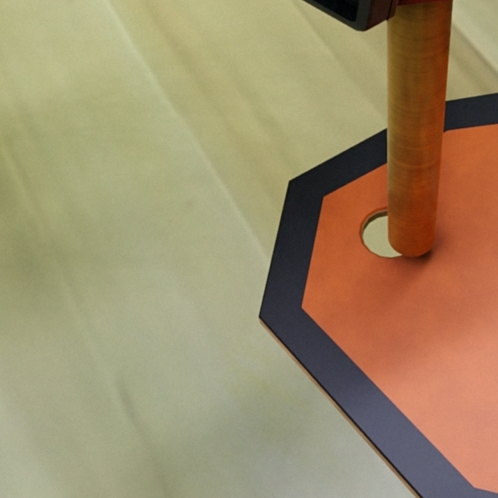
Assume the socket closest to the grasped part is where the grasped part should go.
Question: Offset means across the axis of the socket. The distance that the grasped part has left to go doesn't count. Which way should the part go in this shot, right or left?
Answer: It should go left.

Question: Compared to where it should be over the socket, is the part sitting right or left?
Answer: right

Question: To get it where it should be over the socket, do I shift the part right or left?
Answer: left

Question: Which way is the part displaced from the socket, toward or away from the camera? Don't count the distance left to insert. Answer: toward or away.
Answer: toward

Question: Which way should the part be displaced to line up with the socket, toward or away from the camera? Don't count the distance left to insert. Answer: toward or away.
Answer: away
